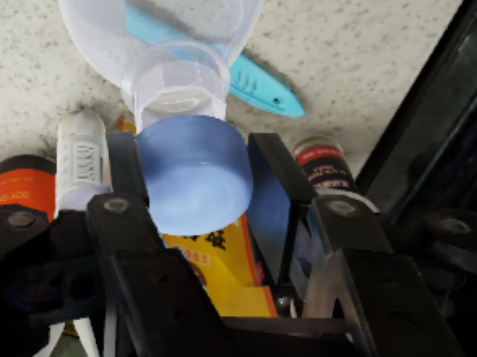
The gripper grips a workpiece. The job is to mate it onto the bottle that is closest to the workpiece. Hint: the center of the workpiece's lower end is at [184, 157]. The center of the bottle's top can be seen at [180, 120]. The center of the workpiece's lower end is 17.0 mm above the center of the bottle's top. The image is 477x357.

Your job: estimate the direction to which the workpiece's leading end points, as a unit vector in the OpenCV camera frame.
[0.01, -0.72, 0.70]
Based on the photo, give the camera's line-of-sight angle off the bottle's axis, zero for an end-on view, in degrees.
42 degrees
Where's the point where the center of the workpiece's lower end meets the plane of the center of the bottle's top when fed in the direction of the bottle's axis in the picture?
[178, 115]
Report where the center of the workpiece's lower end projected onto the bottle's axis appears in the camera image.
[187, 162]
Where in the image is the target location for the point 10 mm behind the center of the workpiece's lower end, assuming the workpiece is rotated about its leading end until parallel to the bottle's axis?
[189, 185]
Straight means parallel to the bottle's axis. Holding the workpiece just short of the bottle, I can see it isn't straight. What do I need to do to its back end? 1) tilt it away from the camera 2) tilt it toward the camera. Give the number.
2
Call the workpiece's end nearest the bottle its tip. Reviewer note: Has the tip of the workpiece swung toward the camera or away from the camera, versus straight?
The tip has swung 2° toward the camera.
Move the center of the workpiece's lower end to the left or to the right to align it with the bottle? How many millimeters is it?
Right, 0.4 mm
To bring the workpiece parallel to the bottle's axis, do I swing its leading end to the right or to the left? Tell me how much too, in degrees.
0 degrees
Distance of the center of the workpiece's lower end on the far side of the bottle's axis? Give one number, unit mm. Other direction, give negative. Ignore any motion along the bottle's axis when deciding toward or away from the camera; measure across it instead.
-2.0
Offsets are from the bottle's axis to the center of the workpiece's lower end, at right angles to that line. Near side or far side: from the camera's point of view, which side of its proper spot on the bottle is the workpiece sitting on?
Near side
